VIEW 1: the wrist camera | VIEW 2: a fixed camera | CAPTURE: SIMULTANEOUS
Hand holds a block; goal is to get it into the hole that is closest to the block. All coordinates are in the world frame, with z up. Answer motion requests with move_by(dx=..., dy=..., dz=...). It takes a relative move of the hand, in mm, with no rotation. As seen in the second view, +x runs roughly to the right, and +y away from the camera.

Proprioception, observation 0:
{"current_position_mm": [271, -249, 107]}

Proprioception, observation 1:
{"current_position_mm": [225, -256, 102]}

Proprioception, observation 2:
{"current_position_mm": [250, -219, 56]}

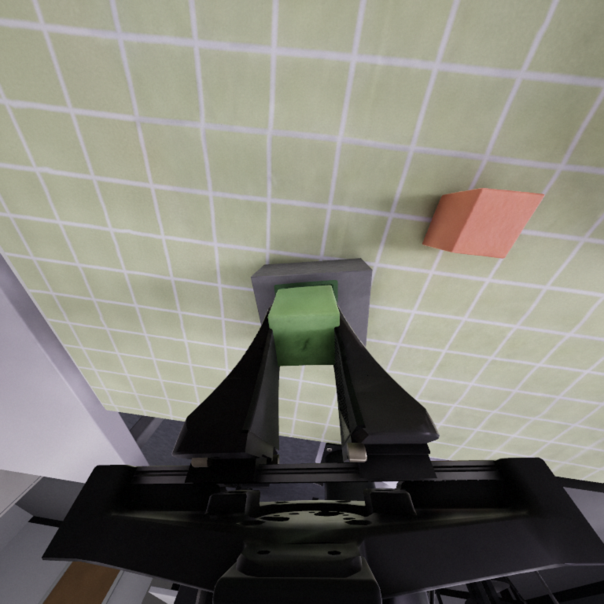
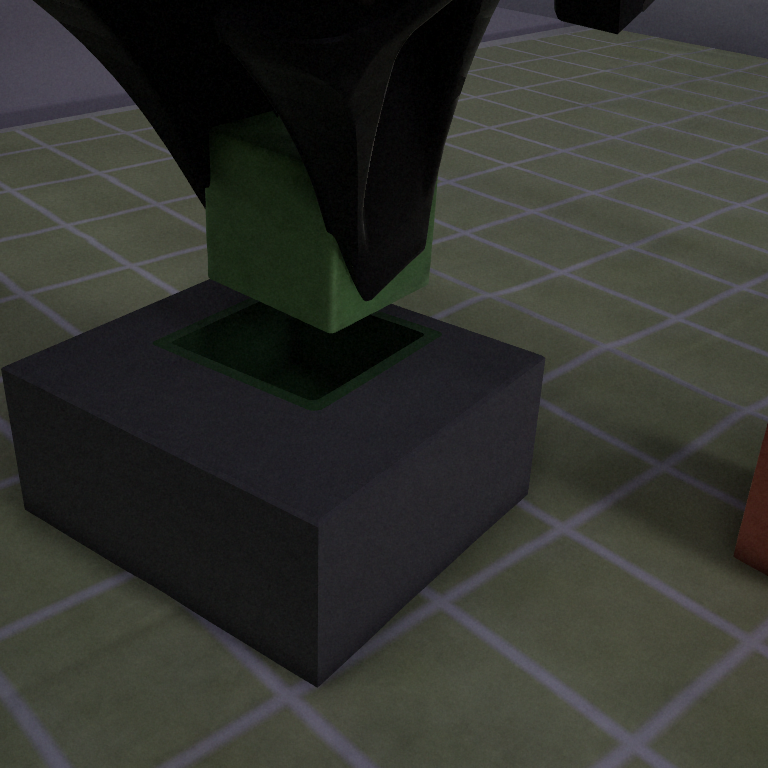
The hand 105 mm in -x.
move_by(dx=-105, dy=0, dz=0)
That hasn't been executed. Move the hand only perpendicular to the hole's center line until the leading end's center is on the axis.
move_by(dx=-3, dy=-5, dz=0)
